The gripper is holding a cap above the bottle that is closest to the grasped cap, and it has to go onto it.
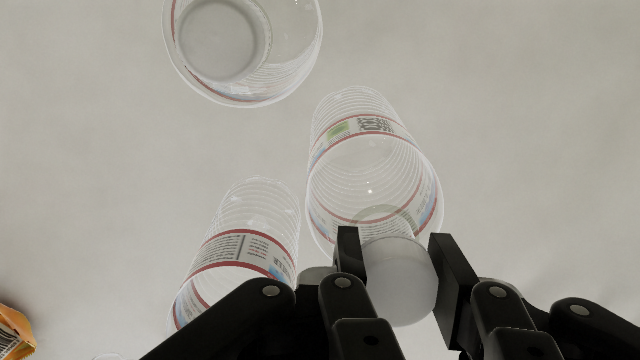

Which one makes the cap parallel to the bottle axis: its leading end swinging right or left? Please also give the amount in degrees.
right, 0.4°

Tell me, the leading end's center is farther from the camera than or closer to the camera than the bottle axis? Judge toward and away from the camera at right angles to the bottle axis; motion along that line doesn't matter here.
closer

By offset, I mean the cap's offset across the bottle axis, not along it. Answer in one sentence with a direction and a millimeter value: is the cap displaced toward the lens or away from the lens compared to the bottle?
It is displaced 1.8 mm toward the lens.

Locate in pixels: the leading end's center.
(390, 269)

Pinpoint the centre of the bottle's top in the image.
(382, 239)

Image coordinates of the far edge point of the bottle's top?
(390, 271)

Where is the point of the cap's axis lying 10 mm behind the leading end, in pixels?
(394, 285)

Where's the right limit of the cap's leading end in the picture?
(430, 259)

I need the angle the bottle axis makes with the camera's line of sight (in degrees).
29.0°

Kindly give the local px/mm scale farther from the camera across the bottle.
2.2

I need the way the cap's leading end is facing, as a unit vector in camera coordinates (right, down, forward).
[-0.01, -0.34, 0.94]

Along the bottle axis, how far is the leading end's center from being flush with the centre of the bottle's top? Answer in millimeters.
25.1 mm

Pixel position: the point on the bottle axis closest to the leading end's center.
(391, 274)

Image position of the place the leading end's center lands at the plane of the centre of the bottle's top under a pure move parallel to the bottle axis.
(381, 235)
